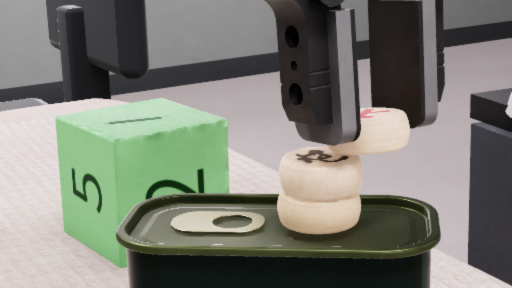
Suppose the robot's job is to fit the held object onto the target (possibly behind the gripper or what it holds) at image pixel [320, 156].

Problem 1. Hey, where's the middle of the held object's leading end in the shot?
(367, 147)
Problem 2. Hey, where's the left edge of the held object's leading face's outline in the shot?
(327, 149)
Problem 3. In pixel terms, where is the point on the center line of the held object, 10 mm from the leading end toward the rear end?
(366, 114)
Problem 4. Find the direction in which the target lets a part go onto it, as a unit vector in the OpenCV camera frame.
[0.03, 0.96, 0.27]
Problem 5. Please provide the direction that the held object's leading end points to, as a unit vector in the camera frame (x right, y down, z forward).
[0.07, 0.98, 0.19]
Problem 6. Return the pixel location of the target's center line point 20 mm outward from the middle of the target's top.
(319, 89)
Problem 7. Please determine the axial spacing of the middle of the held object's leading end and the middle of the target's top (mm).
1.8 mm
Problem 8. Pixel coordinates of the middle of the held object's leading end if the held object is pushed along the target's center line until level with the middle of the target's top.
(367, 153)
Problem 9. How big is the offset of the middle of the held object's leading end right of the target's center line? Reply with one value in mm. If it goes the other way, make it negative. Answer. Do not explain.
13.8
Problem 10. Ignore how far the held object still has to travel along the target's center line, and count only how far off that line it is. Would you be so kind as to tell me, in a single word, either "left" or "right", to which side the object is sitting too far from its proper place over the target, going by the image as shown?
right
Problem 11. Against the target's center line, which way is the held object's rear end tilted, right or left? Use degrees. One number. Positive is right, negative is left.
-2.6
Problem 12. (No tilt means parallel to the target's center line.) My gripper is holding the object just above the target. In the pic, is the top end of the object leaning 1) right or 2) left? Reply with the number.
2
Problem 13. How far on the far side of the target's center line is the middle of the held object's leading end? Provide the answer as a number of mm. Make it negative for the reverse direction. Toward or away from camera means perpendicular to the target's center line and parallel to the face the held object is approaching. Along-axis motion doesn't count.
2.7
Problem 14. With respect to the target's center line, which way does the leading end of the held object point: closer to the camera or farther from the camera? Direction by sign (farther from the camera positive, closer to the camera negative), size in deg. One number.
-4.3
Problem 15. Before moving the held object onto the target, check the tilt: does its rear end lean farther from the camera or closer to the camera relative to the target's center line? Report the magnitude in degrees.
Farther, 4.3°
